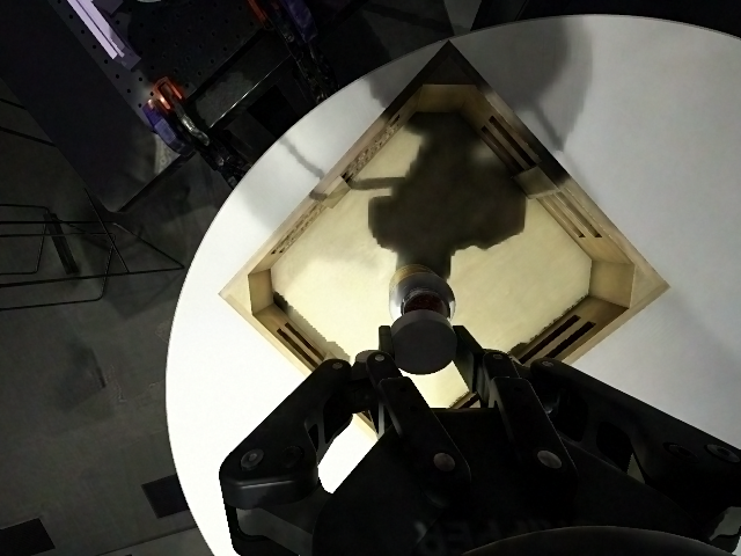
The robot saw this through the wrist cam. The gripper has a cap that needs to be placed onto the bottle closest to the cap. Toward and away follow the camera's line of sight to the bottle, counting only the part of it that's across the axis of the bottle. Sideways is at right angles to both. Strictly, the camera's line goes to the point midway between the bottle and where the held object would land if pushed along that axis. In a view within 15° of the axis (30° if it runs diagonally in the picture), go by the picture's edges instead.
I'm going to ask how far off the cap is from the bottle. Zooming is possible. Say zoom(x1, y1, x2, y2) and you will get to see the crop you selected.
zoom(370, 260, 490, 380)
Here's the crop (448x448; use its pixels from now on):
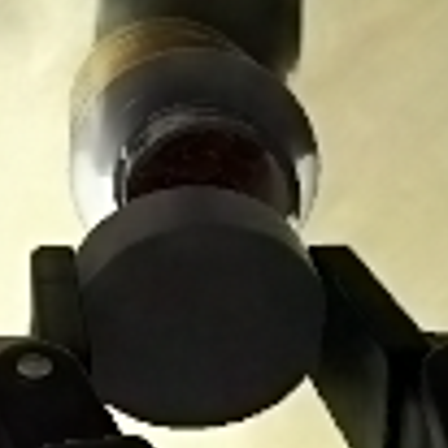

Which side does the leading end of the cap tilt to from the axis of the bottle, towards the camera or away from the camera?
towards

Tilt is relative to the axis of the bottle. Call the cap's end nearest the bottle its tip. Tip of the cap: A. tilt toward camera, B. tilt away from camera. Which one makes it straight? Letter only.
B
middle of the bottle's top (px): [209, 205]
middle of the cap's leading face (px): [187, 290]
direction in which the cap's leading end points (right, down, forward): [0.00, -0.41, 0.91]

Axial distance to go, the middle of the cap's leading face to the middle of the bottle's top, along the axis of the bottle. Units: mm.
Unclear at this size: roughly 28 to 50 mm. A closer look would help.
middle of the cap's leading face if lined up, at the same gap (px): [242, 273]
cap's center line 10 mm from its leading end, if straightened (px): [194, 314]
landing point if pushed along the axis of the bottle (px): [164, 220]
